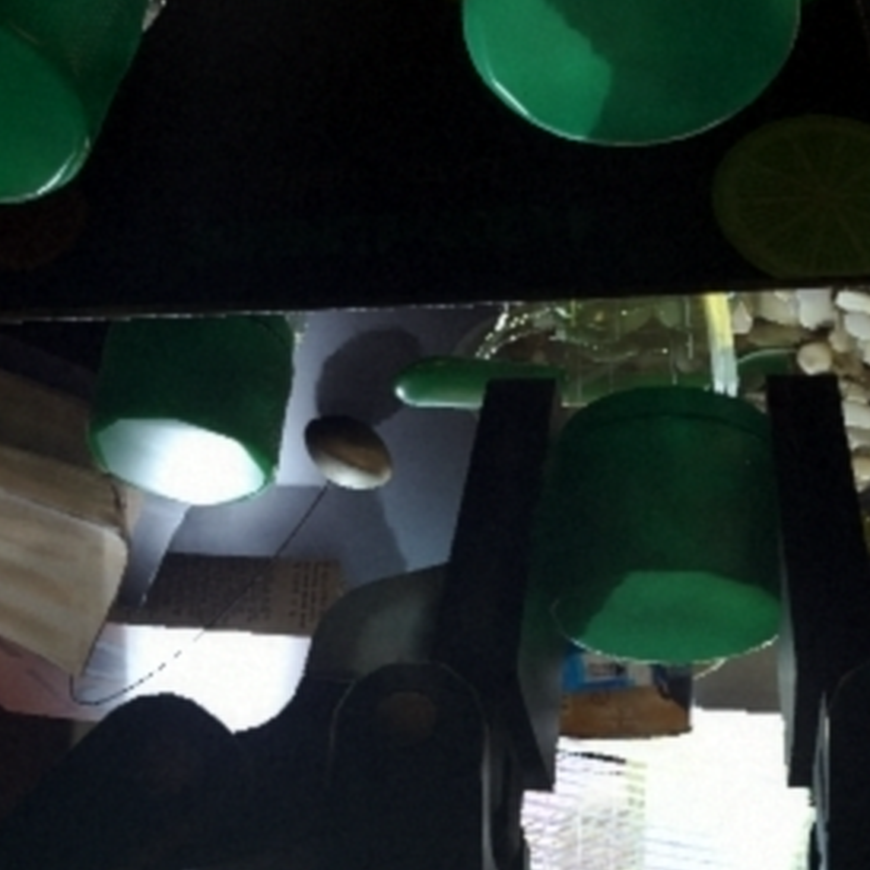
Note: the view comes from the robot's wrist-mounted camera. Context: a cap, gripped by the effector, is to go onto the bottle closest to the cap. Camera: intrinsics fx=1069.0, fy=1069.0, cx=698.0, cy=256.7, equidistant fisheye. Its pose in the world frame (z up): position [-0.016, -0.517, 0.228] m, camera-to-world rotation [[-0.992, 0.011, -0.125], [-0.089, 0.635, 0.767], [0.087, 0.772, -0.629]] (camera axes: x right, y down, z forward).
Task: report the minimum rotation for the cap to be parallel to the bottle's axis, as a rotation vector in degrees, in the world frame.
[-4, -6, 0]
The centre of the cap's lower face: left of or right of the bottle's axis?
Right
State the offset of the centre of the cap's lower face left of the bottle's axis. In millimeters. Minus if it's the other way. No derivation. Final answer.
-2
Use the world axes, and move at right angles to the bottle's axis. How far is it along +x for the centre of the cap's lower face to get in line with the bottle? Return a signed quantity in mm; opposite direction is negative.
2
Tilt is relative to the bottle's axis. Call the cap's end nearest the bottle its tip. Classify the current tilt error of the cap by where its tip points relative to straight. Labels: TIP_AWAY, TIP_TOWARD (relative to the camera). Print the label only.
TIP_AWAY
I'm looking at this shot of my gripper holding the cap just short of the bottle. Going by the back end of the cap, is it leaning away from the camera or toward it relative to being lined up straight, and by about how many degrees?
Toward the camera, 5°
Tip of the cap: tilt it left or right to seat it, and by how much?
Left by 5°
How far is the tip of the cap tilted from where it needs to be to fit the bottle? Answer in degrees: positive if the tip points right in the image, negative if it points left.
+5°
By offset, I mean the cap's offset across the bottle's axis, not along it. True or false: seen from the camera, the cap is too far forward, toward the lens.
True
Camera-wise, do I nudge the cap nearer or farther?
farther
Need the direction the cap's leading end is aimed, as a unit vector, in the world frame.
[-0.10, 0.08, -0.99]
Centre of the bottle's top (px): (651, 402)
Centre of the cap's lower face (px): (671, 453)
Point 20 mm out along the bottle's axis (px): (663, 565)
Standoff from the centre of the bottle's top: 8 mm
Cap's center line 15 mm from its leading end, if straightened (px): (683, 583)
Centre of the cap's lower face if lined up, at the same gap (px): (655, 465)
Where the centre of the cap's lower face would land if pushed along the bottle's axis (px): (666, 389)
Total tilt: 7°
